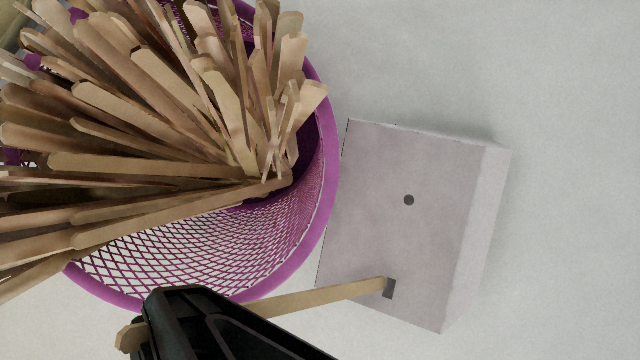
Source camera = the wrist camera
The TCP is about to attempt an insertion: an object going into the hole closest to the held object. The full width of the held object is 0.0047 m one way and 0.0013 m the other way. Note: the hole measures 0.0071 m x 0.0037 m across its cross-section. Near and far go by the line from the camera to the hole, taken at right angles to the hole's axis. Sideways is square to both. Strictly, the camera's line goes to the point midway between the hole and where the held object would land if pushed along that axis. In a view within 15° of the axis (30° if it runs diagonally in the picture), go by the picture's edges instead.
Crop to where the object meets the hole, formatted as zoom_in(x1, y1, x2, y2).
zoom_in(330, 250, 430, 350)
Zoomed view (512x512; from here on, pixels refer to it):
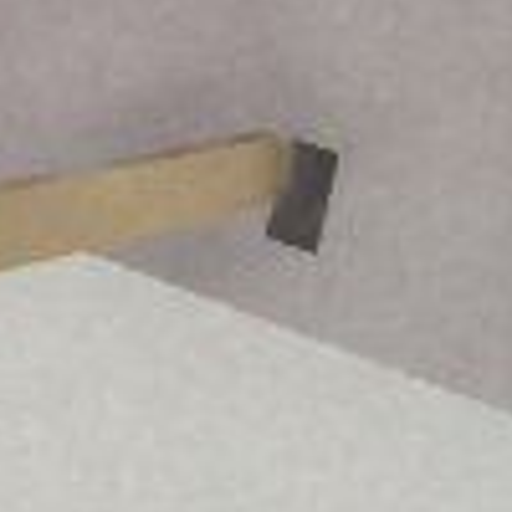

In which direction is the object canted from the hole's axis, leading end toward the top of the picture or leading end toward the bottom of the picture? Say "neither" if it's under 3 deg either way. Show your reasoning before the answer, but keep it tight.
Leading end at (273, 166)
30 mm back along its center line: (55, 214)
If it were straight, that would be at (73, 267)
The difference has a component of 55.4 px toward the top of the picture
At about 18.01 px/mm, that's 55.4 / 18.01 = 3.1 mm
Its back end leans asin(3.1 / 30) = 6° that way, so its leading end points toward the bottom of the picture
Final answer: Down

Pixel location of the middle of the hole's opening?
(302, 195)

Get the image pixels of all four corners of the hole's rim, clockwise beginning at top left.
(287, 135), (339, 153), (316, 255), (265, 236)

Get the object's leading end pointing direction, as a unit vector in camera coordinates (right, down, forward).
[0.51, 0.06, 0.86]

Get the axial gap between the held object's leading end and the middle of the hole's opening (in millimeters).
2.5

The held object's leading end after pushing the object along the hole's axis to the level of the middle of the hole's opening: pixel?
(287, 159)

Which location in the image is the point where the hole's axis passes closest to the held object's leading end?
(288, 202)

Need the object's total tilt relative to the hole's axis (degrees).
6
